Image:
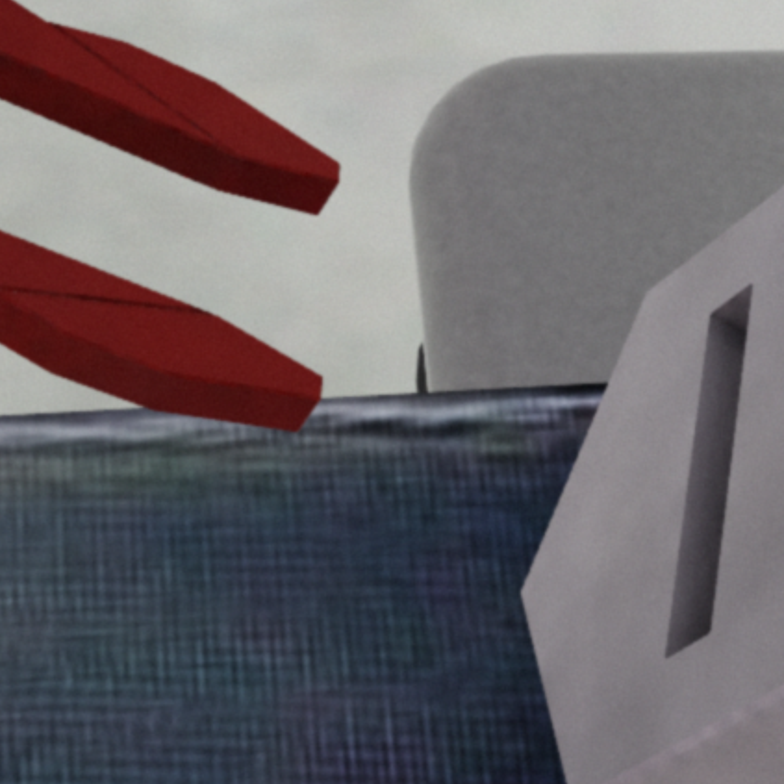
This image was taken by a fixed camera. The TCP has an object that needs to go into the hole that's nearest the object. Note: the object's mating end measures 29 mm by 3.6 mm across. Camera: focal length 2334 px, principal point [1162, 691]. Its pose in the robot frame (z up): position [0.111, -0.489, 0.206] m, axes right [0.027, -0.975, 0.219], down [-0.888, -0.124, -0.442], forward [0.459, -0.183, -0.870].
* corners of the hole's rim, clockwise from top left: [710, 313], [753, 281], [710, 632], [664, 660]
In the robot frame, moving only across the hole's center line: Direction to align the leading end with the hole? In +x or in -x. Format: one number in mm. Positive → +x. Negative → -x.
0.9
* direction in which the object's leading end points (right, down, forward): [0.76, 0.30, 0.58]
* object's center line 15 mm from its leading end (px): [90, 198]
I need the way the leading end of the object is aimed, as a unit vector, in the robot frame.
[0.02, -0.88, -0.47]
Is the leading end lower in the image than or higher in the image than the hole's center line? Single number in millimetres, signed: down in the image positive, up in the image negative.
0.9
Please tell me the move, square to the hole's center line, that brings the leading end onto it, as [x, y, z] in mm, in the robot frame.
[0.9, -0.1, 0.2]
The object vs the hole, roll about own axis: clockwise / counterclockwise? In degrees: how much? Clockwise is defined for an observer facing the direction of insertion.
counterclockwise, 15°
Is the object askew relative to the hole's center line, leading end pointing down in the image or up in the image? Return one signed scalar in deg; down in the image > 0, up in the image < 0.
-3
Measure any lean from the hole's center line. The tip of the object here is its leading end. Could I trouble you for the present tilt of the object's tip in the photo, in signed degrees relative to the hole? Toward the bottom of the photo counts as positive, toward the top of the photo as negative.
-3°
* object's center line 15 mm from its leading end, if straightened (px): [97, 187]
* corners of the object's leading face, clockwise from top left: [342, 158], [321, 404], [297, 439], [319, 193]
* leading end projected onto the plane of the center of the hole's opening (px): [707, 476]
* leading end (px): [320, 293]
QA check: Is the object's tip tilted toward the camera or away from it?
The tip is tilted 2° toward the camera.
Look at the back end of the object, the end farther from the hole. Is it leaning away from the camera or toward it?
Away
